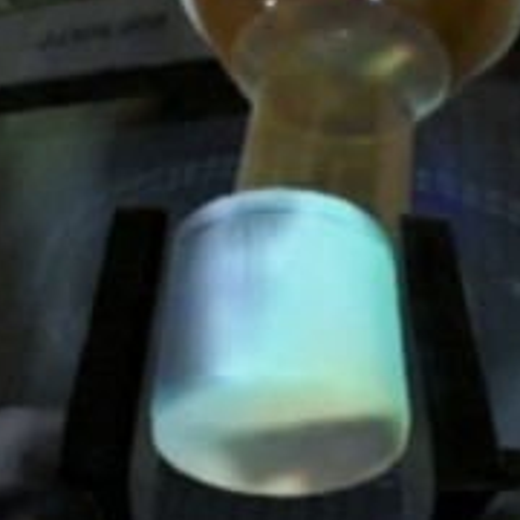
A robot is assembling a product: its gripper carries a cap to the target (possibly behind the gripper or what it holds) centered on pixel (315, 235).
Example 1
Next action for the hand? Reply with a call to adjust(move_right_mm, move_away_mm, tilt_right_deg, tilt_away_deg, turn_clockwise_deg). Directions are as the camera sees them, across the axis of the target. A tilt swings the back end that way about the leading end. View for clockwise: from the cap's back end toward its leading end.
adjust(4.2, 0.4, -7, 4, 0)
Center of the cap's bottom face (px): x=281, y=260
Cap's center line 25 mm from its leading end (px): x=277, y=449
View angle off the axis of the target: 58°
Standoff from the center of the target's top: 4.9 mm
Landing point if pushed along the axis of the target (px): x=286, y=229
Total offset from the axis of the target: 4.2 mm
